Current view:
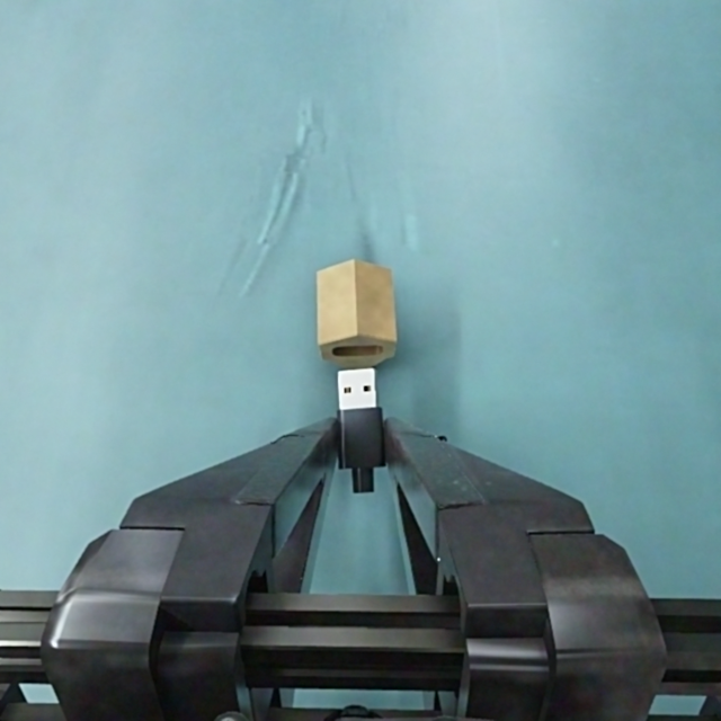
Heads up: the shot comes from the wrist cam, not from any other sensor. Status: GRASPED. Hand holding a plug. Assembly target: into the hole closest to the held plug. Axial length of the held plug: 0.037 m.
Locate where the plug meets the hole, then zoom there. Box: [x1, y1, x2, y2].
[240, 270, 530, 560]
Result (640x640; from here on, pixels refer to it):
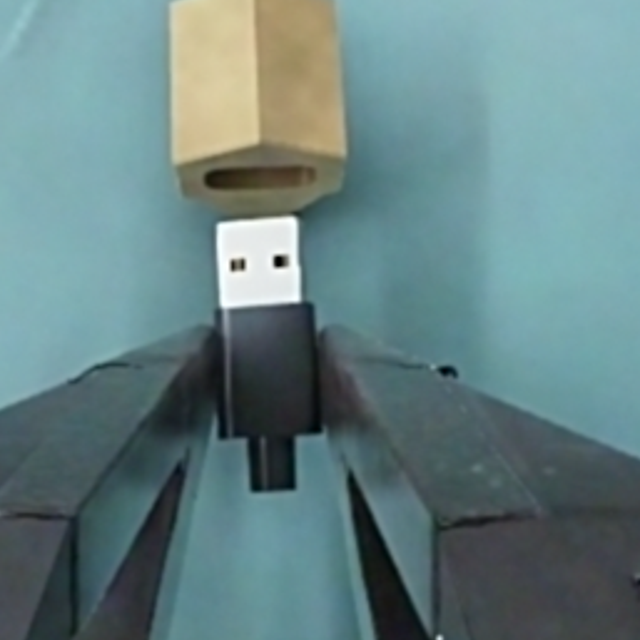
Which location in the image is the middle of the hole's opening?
[260, 178]
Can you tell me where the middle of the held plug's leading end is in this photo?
[260, 224]
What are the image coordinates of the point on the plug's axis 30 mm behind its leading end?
[270, 439]
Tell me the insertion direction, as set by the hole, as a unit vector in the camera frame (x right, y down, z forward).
[-0.04, -0.94, 0.33]
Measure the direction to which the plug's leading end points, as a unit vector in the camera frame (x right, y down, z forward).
[-0.05, -0.97, 0.24]
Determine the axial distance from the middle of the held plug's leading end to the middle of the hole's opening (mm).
9.9 mm
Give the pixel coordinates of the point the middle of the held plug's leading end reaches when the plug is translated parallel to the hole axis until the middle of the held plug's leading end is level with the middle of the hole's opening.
[257, 159]
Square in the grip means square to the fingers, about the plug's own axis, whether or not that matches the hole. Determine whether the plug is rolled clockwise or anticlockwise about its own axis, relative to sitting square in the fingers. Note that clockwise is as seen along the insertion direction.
anticlockwise
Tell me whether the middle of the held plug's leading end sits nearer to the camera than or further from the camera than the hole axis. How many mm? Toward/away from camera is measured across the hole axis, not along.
nearer, 8.1 mm
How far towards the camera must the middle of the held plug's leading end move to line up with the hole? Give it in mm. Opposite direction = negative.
-8.1
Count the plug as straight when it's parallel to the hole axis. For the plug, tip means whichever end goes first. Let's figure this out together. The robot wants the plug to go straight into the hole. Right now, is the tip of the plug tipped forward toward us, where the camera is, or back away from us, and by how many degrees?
Forward toward us, 5 degrees.
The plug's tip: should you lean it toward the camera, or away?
away
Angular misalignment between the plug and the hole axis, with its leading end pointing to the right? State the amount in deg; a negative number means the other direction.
-1
